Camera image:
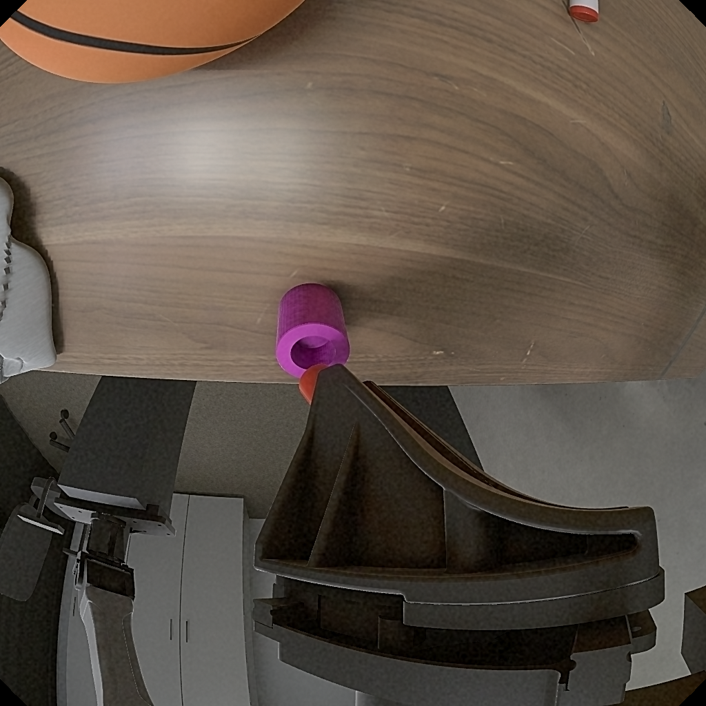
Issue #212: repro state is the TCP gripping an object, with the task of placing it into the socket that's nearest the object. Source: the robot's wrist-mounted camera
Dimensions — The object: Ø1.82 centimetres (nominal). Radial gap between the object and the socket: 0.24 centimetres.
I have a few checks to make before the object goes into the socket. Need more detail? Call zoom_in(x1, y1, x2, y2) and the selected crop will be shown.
zoom_in(270, 320, 370, 420)
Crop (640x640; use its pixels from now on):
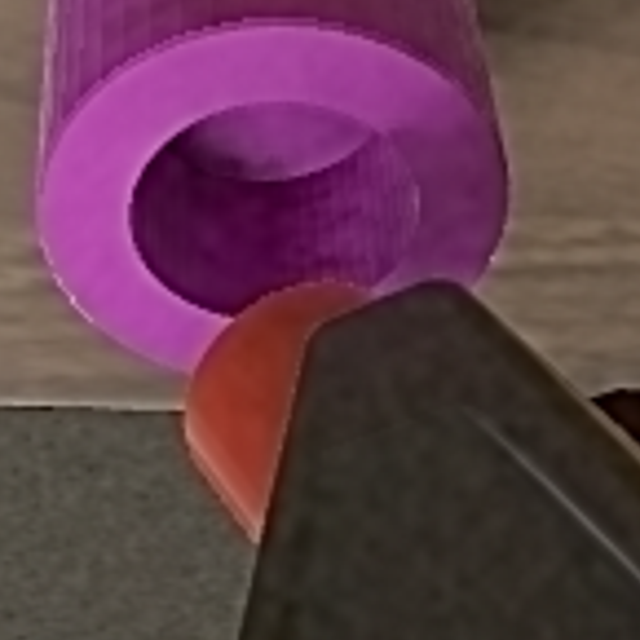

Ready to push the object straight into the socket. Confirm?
Not yet. Swing the object's rear end 21° to the left and 11° away from the viewer, pivoting on its leading end. Then guide it straight in.
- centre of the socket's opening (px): [274, 216]
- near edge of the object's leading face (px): [281, 285]
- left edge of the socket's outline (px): [129, 227]
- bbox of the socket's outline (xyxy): [128, 101, 418, 321]
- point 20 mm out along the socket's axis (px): [288, 399]
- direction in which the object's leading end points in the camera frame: [-0.49, -0.44, 0.75]
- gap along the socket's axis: 19.0 mm
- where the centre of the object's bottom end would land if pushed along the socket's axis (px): [284, 217]
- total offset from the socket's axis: 0.8 mm
